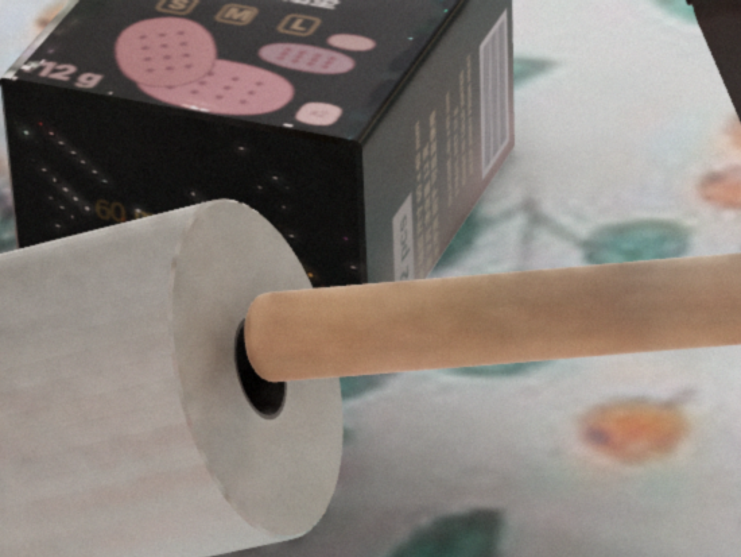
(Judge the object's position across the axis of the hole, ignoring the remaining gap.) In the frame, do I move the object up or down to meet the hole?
down
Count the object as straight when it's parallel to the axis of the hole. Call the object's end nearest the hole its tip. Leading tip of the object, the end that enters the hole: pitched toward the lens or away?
Toward the lens
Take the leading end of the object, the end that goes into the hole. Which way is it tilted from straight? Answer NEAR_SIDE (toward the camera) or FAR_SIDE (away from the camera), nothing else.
NEAR_SIDE
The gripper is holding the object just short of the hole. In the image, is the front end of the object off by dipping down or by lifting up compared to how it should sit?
up
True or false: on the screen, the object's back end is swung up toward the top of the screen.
False
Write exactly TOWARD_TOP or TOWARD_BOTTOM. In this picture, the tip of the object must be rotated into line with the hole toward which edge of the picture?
TOWARD_BOTTOM
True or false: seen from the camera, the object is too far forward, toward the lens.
True
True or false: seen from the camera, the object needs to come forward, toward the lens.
False
